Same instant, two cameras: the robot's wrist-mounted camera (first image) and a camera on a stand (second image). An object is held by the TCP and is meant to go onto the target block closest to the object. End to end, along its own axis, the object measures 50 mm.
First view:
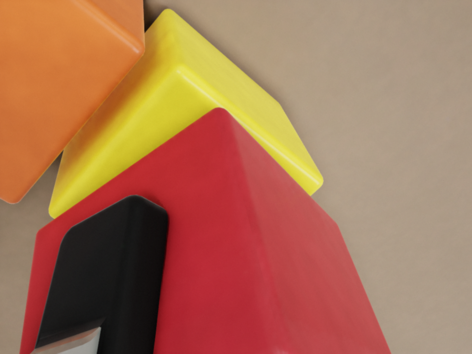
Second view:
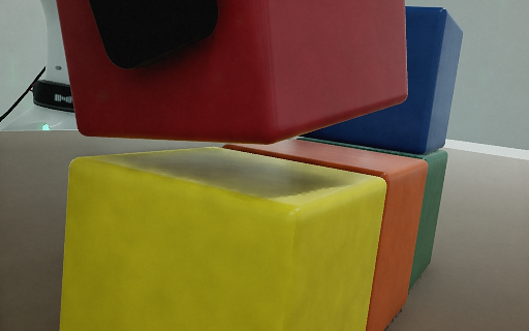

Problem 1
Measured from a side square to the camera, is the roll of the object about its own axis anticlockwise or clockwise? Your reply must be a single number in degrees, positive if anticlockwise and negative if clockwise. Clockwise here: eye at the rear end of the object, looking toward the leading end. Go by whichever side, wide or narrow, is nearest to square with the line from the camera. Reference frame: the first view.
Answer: 33
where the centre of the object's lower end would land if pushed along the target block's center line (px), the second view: [243, 167]
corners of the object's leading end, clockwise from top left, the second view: [75, 138], [236, 105], [410, 102], [271, 148]
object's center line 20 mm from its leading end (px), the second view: [238, 20]
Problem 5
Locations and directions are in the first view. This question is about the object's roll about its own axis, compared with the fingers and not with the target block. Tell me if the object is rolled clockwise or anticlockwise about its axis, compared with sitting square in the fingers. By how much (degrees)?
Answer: clockwise, 6 deg
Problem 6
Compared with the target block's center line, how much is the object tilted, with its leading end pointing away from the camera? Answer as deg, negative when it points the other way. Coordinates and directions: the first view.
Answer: -12
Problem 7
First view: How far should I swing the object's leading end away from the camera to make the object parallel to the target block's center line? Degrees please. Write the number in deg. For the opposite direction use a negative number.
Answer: 12
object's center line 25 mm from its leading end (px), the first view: [212, 324]
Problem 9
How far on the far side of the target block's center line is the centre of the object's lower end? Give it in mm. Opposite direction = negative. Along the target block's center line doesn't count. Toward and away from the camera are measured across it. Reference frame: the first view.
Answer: 0
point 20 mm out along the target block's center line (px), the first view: [200, 254]
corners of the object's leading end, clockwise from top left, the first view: [33, 229], [219, 98], [337, 221], [182, 307]
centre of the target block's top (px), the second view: [242, 167]
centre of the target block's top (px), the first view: [191, 200]
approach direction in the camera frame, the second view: [-0.11, 0.98, 0.15]
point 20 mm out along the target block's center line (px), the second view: [253, 71]
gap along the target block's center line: 10 mm
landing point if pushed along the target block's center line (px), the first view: [192, 199]
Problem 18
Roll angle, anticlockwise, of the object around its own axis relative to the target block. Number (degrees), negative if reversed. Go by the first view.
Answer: -9
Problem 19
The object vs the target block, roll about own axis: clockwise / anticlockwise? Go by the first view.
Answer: clockwise
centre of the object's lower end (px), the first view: [197, 225]
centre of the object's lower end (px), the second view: [248, 119]
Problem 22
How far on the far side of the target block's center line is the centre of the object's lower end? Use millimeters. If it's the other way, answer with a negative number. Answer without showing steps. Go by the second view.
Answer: 0
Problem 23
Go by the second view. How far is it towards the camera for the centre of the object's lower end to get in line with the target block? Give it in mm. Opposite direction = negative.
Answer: 0
